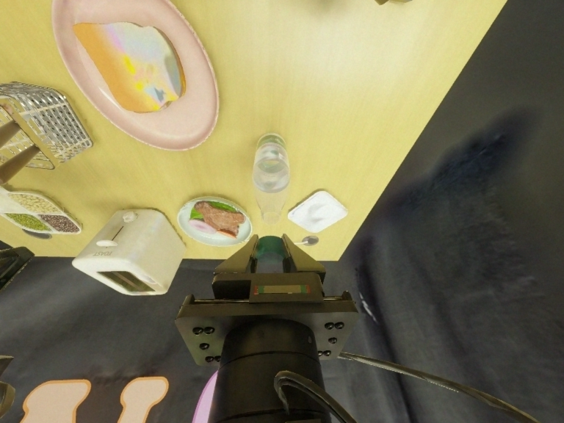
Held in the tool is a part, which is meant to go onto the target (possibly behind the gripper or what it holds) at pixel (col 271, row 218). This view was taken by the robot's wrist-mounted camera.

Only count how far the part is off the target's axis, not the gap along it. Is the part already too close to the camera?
No
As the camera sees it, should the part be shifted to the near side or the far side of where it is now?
the near side
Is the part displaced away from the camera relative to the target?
Yes
